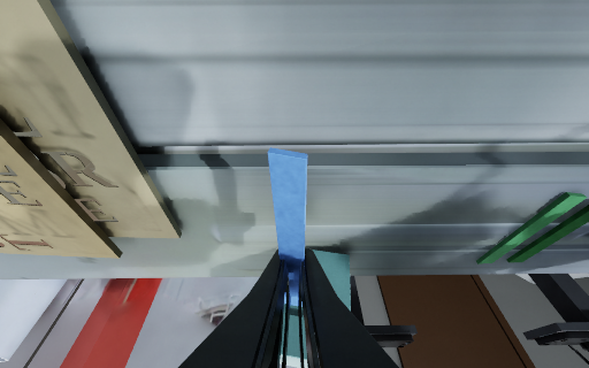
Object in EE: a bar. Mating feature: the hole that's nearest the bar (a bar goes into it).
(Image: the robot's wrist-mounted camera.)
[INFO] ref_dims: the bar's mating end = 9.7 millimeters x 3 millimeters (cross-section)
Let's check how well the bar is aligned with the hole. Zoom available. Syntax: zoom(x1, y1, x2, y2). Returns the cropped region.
zoom(220, 248, 340, 368)
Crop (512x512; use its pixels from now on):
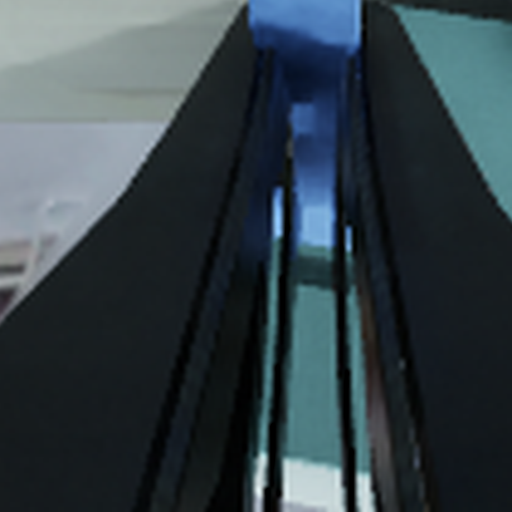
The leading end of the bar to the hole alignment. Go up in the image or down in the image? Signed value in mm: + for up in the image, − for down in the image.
2.8
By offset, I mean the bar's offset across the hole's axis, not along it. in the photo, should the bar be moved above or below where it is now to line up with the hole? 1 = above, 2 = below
1
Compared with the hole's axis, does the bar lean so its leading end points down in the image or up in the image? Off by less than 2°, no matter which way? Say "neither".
Down
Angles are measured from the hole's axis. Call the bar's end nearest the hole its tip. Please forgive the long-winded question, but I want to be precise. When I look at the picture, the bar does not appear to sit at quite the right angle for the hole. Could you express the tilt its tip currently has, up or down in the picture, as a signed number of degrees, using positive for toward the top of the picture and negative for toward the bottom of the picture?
-7°
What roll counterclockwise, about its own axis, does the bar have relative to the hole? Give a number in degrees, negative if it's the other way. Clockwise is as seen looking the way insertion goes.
0
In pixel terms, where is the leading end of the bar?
[314, 231]
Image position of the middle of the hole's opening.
[318, 272]
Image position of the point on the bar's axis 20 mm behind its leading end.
[312, 146]
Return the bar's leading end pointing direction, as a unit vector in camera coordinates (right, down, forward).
[0.01, 0.79, 0.61]
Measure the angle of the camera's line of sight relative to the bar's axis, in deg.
23
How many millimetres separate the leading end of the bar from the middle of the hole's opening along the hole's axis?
Can't tell exactly from nearly end-on: about 16 to 32 mm. A look from the side would help.
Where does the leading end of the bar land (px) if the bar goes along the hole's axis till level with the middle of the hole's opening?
[314, 294]
